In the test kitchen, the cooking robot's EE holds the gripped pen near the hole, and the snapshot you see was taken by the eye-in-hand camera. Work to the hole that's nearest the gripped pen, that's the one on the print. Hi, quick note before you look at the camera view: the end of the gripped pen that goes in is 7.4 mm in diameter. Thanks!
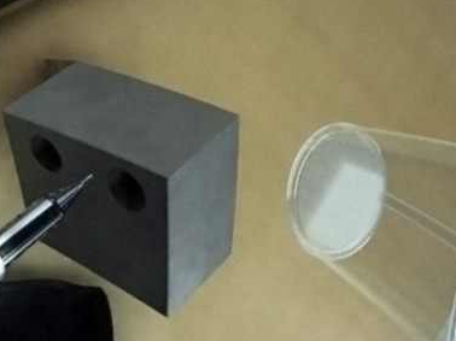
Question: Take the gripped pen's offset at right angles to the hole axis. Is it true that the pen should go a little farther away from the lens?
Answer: Yes
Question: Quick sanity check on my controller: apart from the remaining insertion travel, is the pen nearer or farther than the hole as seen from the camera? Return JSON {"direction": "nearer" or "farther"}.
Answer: {"direction": "nearer"}
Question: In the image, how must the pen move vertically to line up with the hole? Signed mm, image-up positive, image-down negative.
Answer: -8 mm
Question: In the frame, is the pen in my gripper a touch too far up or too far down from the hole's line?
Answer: up
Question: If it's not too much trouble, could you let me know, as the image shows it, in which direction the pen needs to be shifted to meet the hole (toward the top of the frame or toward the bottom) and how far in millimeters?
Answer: Toward the bottom of the frame, 8 mm
